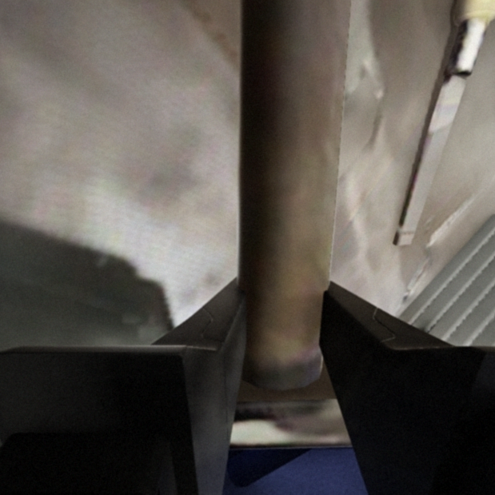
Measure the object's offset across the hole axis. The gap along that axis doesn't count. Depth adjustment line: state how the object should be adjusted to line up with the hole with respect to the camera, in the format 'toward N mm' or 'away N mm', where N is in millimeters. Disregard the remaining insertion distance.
away 4.2 mm

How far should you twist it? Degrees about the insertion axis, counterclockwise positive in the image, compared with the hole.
+23

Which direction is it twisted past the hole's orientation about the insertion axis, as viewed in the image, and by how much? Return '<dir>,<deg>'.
clockwise,23
